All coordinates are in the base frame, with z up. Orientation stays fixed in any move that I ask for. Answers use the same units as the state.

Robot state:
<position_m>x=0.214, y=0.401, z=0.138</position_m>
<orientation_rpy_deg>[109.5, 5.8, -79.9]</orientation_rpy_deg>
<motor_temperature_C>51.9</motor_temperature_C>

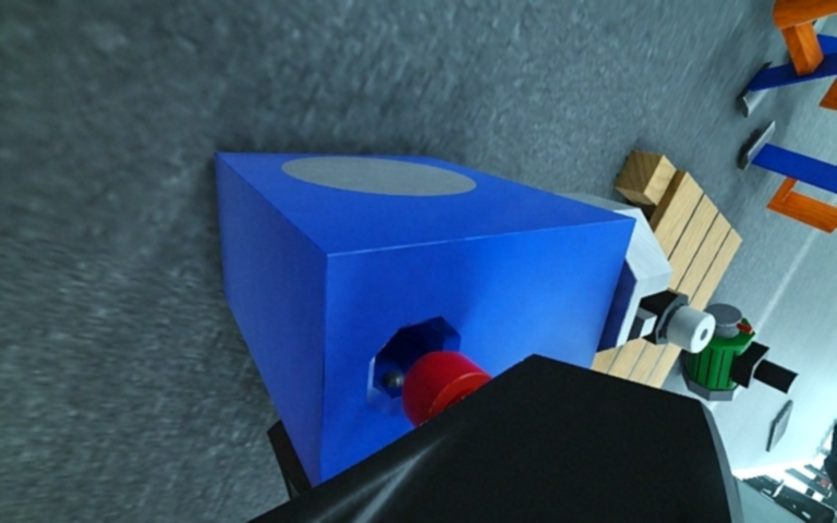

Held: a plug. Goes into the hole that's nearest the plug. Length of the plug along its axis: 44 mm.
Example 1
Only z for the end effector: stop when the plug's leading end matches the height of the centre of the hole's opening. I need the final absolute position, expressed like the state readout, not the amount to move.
x=0.214, y=0.401, z=0.134
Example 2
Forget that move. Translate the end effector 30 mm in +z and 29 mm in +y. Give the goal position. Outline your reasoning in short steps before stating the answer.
Now at x=0.214, y=0.401, z=0.138
Move by x=0.000, y=0.029, z=0.030
x: 0.214 + 0.000 = 0.214
y: 0.401 + 0.029 = 0.430
z: 0.138 + 0.030 = 0.168
Final answer: x=0.214, y=0.430, z=0.168
